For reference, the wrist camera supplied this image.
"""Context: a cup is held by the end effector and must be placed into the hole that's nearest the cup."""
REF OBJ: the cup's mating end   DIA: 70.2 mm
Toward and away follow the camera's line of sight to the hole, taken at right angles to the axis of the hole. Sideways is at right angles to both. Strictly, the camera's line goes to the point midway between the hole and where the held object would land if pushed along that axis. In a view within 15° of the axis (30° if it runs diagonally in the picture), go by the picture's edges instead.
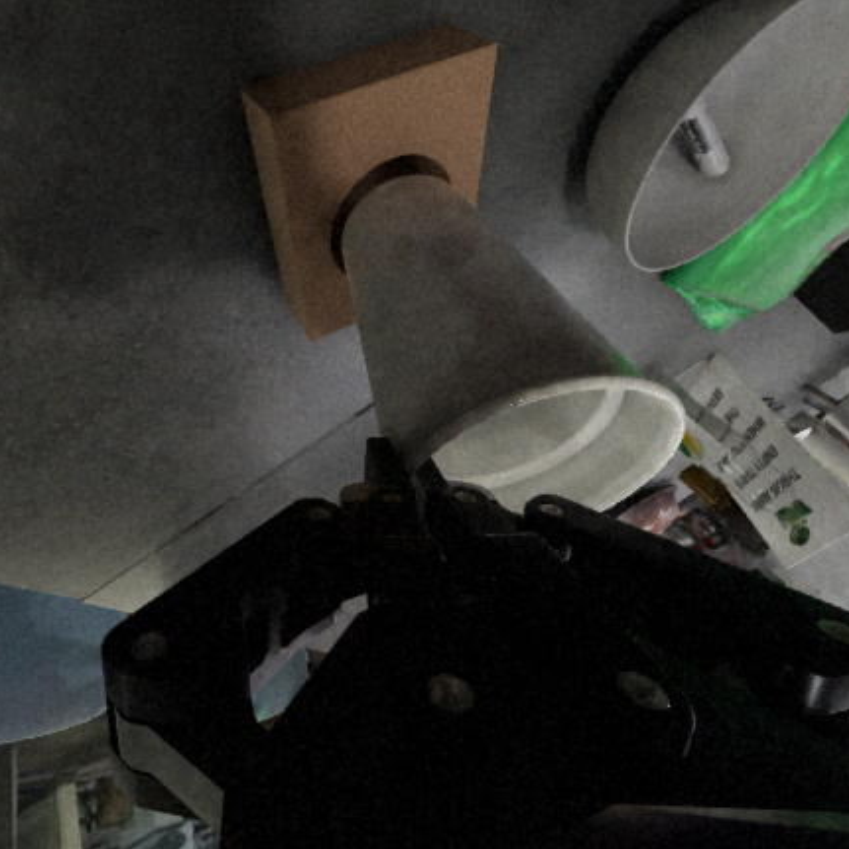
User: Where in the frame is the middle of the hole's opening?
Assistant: [393, 223]

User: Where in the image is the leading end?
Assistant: [402, 233]

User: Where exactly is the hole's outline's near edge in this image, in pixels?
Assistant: [353, 186]

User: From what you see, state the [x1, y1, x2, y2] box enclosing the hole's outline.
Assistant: [330, 154, 452, 282]

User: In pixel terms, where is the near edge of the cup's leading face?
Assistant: [364, 194]

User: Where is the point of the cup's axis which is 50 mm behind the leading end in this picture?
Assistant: [433, 292]

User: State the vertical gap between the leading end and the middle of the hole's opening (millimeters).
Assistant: 10.7 mm

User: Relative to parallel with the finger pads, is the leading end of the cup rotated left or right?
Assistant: Left

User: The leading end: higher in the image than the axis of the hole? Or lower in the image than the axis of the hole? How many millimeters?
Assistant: Lower, 0.3 mm

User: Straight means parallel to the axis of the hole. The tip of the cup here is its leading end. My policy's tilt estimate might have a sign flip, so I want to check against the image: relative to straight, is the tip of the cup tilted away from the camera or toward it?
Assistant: The tip is tilted away from the camera.

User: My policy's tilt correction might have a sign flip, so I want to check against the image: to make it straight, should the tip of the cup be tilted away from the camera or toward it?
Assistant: The tip should be tilted toward the camera.

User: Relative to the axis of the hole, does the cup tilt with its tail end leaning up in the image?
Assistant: No
